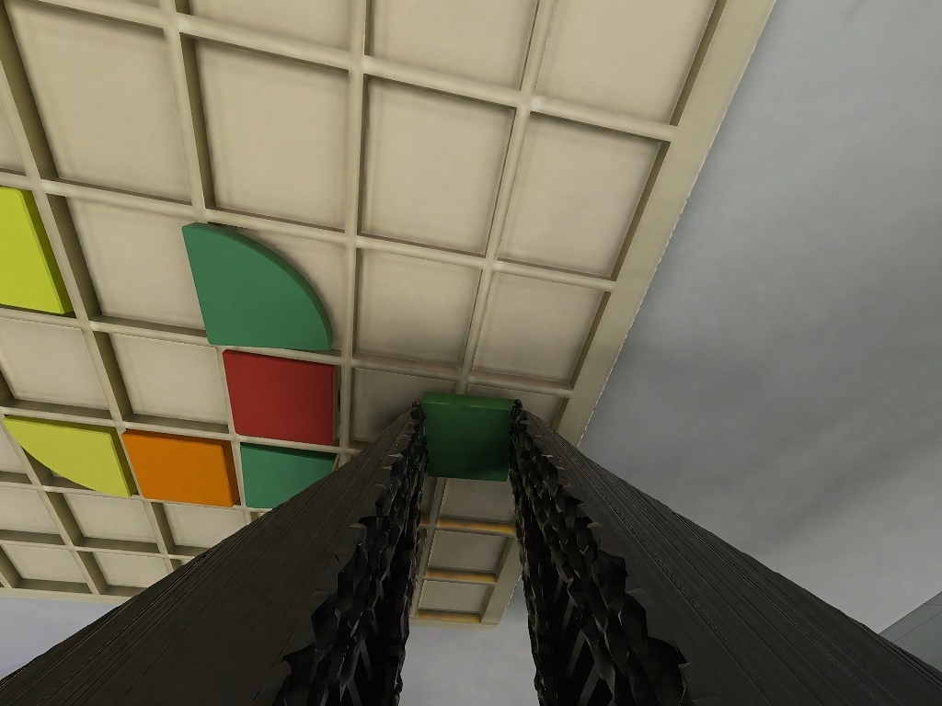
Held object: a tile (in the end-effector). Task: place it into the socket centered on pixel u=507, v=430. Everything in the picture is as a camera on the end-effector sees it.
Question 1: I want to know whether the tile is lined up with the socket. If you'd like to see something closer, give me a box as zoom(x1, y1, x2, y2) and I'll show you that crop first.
zoom(360, 290, 650, 580)
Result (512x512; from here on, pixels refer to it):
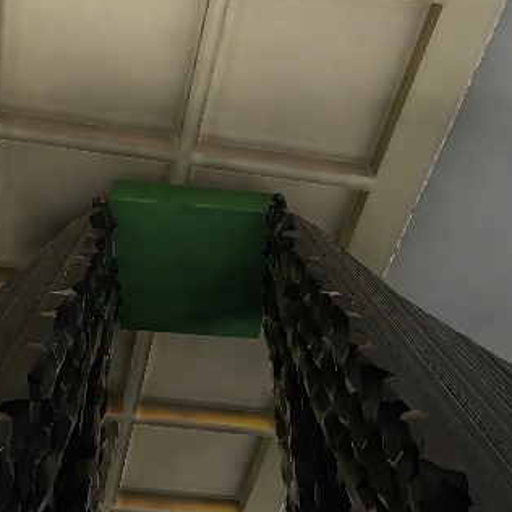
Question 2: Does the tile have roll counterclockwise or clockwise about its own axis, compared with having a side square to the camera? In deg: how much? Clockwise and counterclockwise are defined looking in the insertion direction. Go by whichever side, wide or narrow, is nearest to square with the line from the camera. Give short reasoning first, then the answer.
Across its leading end, its midline runs from (107, 246) to (270, 259)
Square to the camera, that would run from (107, 254) to (271, 251)
So it's rolled about 8° clockwise
Answer: Clockwise, 8 degrees
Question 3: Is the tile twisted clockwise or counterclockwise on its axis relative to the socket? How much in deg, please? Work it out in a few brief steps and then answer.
Across its leading end, its midline runs from (107, 246) to (270, 259)
Matched to the socket, that would run from (107, 242) to (269, 263)
So it's rolled about 4° counterclockwise
Answer: Counterclockwise, 4 degrees
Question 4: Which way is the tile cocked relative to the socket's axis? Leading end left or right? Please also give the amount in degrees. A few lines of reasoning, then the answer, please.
Leading end at (189, 252)
10 mm back along its center line: (190, 299)
If it were straight, that would be at (190, 299)
The difference has a component of 0.3 px right
At about 6.95 px/mm, that's 0.3 / 6.95 = 0.0 mm
Its back end leans asin(0.0 / 10) = 0° that way
Answer: 0 degrees
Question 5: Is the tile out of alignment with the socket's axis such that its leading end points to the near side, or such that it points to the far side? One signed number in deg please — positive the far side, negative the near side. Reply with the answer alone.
0
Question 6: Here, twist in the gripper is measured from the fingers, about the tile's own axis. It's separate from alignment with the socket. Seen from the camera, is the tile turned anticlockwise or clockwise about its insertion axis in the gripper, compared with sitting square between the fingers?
Clockwise
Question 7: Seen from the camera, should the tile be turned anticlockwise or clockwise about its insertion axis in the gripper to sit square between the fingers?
Anticlockwise
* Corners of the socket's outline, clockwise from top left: (190, 163), (370, 190), (319, 321), (160, 301)
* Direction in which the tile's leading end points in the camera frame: [-0.02, -0.47, 0.88]
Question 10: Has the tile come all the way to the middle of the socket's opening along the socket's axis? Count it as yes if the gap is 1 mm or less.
Yes
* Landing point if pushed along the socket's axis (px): (189, 250)
